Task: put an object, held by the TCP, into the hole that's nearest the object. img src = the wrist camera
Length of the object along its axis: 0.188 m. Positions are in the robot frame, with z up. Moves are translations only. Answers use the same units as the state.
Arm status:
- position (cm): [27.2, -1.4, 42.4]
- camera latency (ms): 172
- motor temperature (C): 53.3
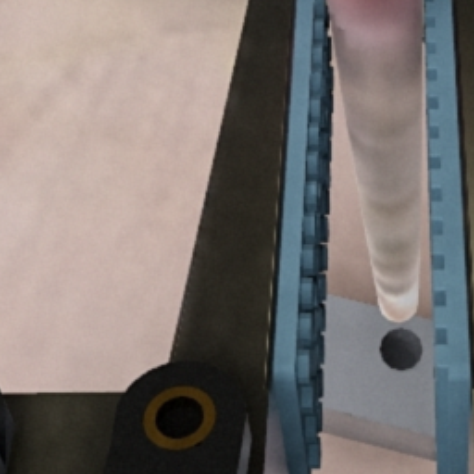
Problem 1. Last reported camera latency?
172 ms
